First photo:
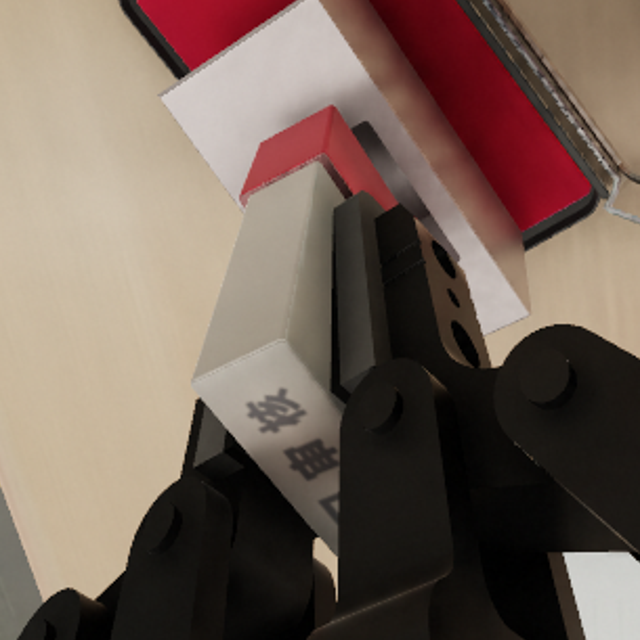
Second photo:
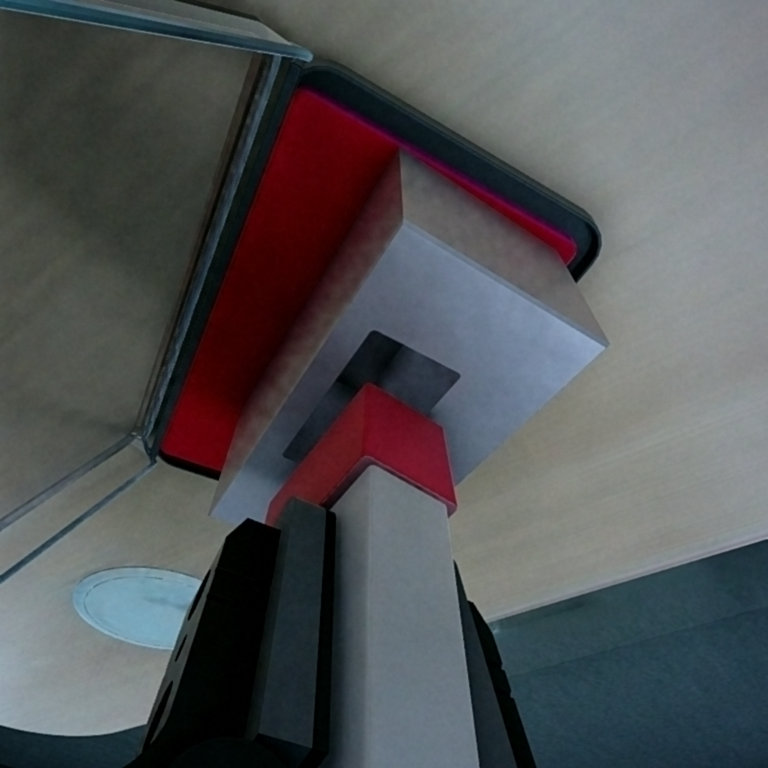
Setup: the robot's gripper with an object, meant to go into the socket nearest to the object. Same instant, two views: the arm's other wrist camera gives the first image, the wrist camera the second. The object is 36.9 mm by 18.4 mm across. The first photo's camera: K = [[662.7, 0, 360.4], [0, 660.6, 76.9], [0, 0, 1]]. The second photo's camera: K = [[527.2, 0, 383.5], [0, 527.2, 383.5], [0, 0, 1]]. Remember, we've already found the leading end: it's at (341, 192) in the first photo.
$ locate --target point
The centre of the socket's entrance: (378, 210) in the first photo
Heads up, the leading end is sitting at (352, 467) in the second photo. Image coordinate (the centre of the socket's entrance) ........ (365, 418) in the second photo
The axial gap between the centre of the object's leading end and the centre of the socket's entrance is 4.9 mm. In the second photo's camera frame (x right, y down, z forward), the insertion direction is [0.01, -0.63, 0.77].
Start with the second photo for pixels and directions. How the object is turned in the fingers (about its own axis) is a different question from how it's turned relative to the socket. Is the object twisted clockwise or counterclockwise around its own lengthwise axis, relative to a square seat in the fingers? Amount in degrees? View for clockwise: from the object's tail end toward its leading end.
clockwise, 7°

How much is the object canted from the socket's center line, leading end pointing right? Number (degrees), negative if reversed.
0

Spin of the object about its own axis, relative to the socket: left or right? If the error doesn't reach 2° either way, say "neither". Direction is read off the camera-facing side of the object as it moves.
right

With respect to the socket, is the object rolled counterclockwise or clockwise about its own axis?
clockwise

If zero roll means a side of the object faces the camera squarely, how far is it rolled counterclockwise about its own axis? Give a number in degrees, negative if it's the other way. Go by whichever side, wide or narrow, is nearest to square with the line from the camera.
-31

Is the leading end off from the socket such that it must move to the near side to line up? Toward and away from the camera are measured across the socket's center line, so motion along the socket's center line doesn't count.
yes

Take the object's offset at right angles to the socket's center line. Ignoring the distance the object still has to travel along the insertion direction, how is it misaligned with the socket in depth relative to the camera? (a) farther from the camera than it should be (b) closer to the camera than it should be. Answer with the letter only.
a

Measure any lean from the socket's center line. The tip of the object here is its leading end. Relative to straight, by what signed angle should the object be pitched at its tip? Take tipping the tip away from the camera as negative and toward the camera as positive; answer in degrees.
+9°

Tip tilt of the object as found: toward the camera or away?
As found, the tip is tilted 9° away from the camera.

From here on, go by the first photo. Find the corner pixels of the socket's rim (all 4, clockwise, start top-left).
(294, 161), (367, 119), (462, 260), (388, 296)

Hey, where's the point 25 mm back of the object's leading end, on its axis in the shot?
(333, 263)

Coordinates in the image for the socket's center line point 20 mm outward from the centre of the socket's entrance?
(363, 258)

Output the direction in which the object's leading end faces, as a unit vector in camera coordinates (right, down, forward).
[0.03, -0.34, 0.94]

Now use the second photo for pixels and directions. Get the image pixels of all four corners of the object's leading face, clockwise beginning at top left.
(367, 380), (445, 428), (340, 539), (267, 503)

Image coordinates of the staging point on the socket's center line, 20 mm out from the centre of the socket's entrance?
(361, 499)

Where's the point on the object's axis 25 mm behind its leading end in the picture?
(346, 566)

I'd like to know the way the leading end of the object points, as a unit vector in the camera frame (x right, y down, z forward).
[-0.01, -0.50, 0.87]

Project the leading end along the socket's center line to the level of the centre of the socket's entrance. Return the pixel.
(353, 450)

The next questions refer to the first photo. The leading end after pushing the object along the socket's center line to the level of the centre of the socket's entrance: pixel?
(345, 182)

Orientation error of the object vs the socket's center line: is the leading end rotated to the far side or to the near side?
near side

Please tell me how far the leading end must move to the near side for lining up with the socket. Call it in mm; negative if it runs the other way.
-3.4

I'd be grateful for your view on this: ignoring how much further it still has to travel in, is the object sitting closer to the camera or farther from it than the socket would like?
closer
